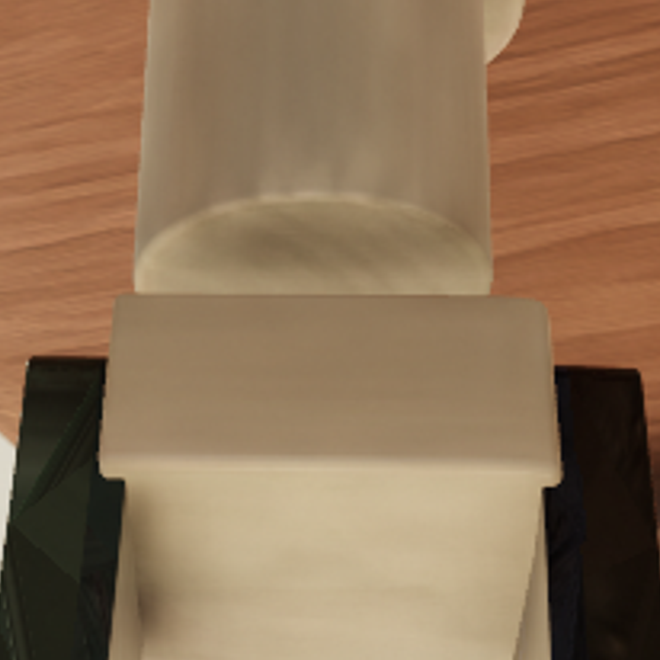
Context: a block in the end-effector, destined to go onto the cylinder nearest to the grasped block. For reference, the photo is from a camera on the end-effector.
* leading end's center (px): (332, 420)
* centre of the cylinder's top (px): (310, 290)
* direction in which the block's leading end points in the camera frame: [0.03, -0.76, 0.65]
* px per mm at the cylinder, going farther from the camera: 6.1
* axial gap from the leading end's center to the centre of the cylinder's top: 15 mm
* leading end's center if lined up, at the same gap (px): (309, 466)
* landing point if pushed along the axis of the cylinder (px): (332, 238)
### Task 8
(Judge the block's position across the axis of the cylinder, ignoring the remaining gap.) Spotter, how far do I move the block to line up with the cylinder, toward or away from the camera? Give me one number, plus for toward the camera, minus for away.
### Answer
-8 mm
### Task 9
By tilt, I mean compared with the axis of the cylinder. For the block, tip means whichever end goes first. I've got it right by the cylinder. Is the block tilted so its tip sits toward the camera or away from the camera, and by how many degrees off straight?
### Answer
Tip away from the camera, 12°
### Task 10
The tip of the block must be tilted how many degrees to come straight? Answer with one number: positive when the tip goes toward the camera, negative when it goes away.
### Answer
+12°
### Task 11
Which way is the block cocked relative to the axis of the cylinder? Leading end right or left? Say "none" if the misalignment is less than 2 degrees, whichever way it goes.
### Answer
none
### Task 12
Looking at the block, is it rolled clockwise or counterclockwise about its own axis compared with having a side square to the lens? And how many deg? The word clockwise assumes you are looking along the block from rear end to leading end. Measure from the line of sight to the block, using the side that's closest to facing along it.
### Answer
0 degrees
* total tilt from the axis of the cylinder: 12 degrees
